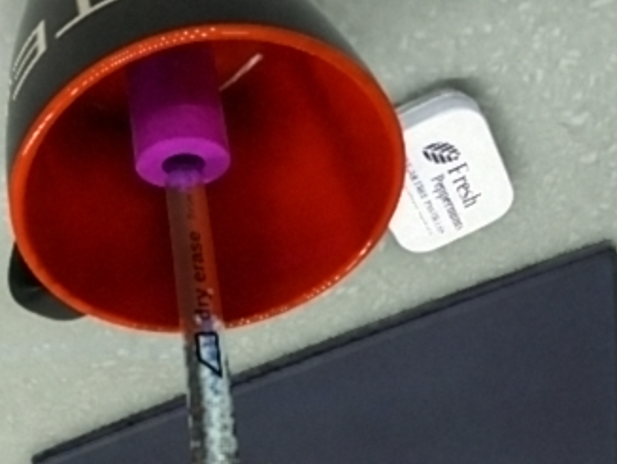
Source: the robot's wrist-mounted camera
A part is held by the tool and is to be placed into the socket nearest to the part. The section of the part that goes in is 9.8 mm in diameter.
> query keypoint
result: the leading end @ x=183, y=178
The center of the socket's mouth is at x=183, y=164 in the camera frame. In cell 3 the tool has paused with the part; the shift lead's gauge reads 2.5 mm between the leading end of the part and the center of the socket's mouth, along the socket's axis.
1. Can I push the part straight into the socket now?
No. Tilt the part's tail end 8° away from the camera, pivoting on its leading end. Move the part 2.5 mm toward the camera. Then slide it straight in.
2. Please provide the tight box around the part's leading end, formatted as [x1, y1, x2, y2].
[164, 166, 203, 190]
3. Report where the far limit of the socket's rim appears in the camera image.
x=184, y=175
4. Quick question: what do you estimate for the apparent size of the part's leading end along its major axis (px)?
39
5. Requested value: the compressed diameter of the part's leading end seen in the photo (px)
24
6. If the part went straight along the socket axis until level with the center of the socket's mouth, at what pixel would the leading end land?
x=182, y=170
